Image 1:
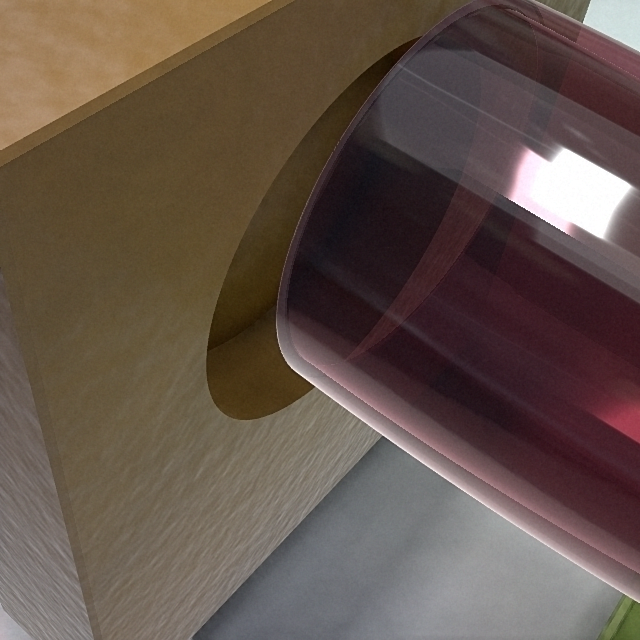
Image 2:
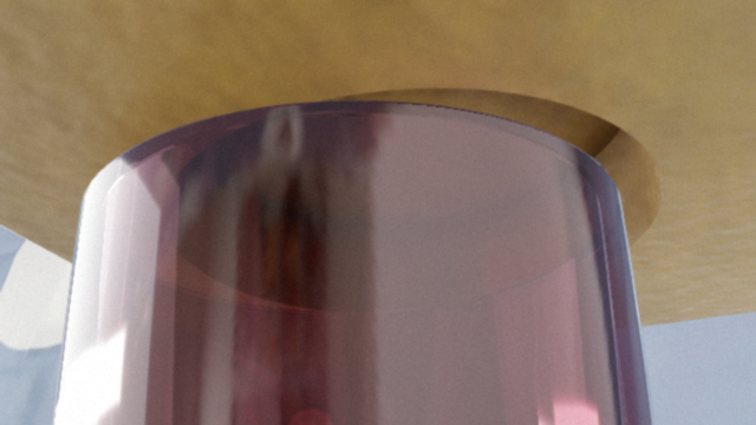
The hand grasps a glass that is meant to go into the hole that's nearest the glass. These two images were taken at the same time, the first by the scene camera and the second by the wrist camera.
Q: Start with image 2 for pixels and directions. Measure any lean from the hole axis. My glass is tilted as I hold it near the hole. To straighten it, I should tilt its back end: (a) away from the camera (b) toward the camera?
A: b
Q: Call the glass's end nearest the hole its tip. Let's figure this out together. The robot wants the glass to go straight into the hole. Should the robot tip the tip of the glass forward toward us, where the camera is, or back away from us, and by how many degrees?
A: Back away from us, 3 degrees.
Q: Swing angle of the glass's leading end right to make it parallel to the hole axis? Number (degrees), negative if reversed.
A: -1
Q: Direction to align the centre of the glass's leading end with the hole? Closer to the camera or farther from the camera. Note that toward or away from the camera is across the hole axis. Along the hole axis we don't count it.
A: farther
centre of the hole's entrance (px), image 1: (356, 240)
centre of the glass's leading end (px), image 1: (420, 199)
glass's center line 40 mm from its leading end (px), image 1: (615, 318)
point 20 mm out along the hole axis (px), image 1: (447, 297)
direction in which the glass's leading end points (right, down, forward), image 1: [-0.75, -0.53, 0.40]
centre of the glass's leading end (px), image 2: (354, 240)
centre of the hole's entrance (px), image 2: (411, 233)
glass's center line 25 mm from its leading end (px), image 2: (356, 411)
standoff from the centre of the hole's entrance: 5 mm
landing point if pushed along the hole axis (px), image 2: (353, 209)
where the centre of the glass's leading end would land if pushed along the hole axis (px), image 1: (397, 186)
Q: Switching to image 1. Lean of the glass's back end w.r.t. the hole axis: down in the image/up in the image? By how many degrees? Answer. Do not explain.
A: down, 1 degree
